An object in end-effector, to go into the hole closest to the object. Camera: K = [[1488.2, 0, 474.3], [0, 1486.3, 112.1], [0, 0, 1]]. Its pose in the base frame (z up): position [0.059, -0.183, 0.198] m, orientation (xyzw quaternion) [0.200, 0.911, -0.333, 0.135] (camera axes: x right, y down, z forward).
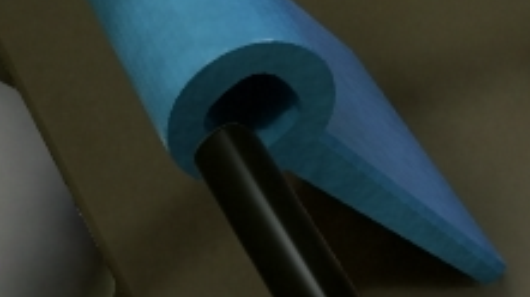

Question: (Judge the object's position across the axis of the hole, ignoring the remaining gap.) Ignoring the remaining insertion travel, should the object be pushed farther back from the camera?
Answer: Yes.
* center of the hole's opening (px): [253, 115]

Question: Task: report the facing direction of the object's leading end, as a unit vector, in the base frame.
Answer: [0.22, -0.97, 0.11]

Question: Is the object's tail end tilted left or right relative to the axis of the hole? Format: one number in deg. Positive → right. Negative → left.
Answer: +1
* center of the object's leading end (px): [222, 144]

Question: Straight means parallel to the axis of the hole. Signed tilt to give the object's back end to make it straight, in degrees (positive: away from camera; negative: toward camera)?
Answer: -6°

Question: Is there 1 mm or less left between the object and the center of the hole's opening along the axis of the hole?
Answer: no
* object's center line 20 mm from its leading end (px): [294, 262]
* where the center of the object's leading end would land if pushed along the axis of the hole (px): [198, 101]
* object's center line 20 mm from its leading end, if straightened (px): [285, 253]

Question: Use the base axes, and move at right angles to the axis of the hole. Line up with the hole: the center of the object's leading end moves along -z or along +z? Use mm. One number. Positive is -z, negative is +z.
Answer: +7.2
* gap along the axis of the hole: 8.7 mm
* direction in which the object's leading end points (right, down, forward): [-0.50, -0.64, 0.59]

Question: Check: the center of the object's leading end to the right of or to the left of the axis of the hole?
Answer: left

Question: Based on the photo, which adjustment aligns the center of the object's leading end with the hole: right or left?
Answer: right
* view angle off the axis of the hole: 43°
